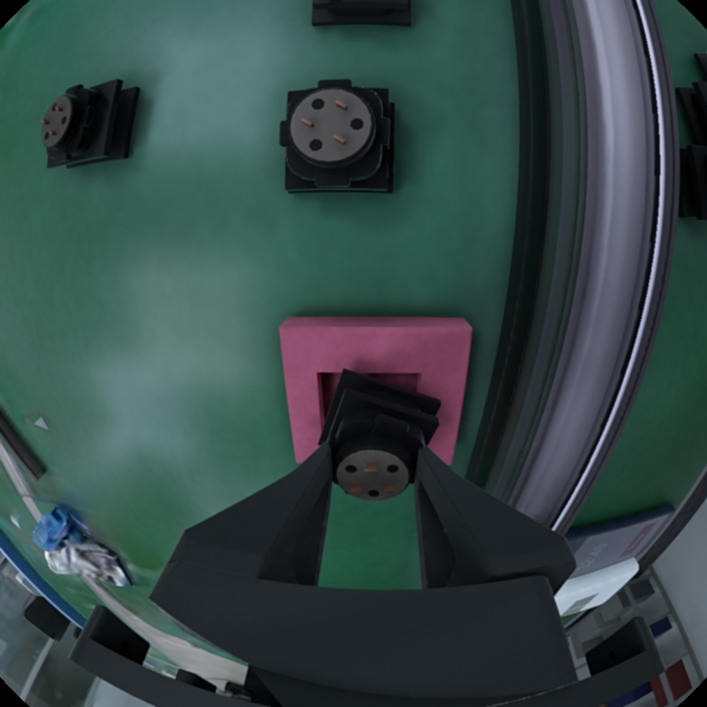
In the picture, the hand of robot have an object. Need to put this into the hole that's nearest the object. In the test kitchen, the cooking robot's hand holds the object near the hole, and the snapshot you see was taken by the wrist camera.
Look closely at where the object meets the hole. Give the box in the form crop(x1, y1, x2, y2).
crop(260, 350, 500, 590)
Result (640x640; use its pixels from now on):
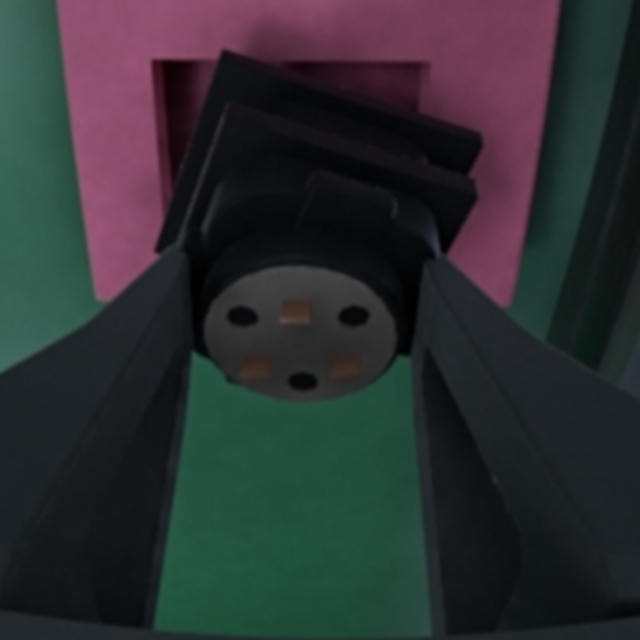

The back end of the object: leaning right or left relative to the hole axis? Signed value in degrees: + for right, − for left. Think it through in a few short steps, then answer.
Leading end at [312, 191]
30 mm back along its center line: [302, 312]
If it were straight, that would be at [311, 311]
The difference has a component of 8.7 px left
At about 7.19 px/mm, that's 8.7 / 7.19 = 1.2 mm
Its back end leans asin(1.2 / 30) = 2° that way, so its leading end points right
=> -2

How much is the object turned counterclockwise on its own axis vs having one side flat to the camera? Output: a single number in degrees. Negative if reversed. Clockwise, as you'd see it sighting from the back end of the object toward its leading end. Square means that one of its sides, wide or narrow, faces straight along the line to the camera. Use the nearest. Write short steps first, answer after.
Across its leading end, its midline runs from [186, 150] to [432, 227]
Square to the camera, that would run from [181, 180] to [442, 198]
So it's rolled about 16° clockwise
=> -16

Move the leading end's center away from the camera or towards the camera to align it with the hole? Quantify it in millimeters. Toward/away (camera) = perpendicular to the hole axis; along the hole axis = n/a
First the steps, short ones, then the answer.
Leading end at [312, 191], hole at [289, 171]
Gap along the axis ≈ 6.2 mm
Pushed straight in, it lands at [312, 170]
Its miss has a component of 0.7 px towards the camera
Scale that way ≈ 4.79 px/mm
Offset = 0.7 / 4.79 = 0.1 mm
=> Away, 0.1 mm

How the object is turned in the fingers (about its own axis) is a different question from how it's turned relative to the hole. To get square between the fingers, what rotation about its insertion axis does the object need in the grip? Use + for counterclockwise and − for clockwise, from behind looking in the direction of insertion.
18°

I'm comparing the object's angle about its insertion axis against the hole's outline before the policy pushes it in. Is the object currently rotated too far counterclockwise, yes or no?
No.

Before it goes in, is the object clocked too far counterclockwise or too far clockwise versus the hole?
clockwise

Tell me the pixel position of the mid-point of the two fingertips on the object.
[304, 282]

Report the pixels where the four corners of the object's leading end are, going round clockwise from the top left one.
[221, 46], [482, 131], [386, 309], [156, 240]

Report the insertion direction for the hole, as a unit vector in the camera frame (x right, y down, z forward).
[0.06, -0.39, 0.92]
